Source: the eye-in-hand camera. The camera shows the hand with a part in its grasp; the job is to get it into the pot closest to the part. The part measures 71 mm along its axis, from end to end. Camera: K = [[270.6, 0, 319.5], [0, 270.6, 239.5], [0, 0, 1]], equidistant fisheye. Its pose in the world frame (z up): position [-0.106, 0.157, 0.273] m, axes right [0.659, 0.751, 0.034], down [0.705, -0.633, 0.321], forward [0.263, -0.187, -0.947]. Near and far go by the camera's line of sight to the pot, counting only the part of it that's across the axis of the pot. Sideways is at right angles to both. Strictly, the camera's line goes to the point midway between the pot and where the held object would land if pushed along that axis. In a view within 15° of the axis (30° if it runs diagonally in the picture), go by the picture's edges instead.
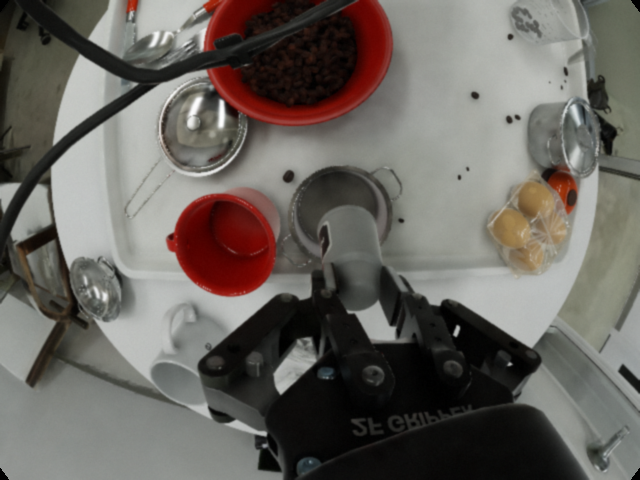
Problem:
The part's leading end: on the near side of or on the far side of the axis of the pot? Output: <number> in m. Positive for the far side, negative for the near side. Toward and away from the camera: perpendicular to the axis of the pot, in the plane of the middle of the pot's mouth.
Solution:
0.0000
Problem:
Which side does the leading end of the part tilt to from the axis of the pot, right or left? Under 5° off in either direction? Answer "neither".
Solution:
right
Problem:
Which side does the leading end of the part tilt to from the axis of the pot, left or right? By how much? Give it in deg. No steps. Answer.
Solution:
right, 8.6°
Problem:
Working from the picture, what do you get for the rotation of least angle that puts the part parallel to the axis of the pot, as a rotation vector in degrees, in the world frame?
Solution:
[-13, -13, 0]
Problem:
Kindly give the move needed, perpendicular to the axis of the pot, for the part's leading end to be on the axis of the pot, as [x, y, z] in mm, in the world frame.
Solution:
[-0.1, -0.5, 0.0]
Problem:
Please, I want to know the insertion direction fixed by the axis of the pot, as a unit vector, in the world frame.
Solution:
[0.00, 0.00, -1.00]
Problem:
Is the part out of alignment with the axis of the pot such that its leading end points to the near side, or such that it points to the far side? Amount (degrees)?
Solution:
near side, 16.6°
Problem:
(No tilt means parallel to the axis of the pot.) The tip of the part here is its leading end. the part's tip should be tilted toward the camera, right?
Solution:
no
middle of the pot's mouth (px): (341, 218)
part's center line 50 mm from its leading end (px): (354, 275)
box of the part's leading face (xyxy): [317, 204, 376, 253]
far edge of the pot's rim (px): (359, 259)
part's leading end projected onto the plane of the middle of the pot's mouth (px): (341, 218)
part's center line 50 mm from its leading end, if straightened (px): (357, 253)
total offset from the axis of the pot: 0.0005 m
